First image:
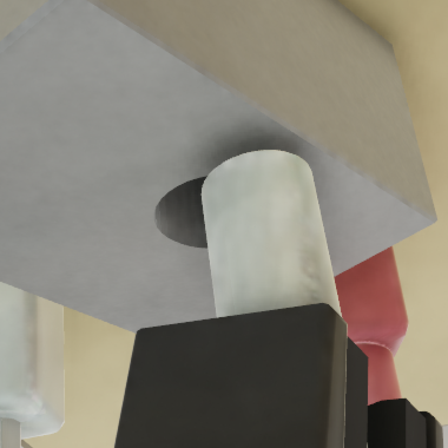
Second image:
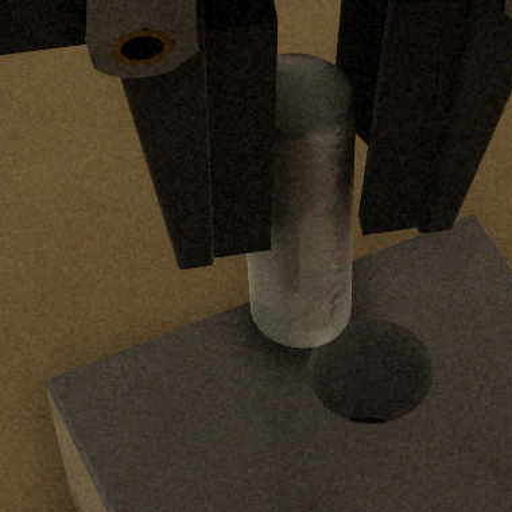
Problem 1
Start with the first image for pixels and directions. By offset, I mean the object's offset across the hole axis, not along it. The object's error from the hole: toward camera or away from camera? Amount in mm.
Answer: Toward camera, 11.8 mm.
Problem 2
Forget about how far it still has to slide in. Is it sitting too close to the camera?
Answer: Yes
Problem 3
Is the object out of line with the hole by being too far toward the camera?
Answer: Yes
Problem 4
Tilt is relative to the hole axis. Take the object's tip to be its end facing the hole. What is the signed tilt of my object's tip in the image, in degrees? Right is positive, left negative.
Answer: -2°
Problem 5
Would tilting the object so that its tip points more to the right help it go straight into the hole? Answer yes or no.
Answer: yes
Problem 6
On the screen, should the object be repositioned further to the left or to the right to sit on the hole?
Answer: It should be repositioned further to the left.
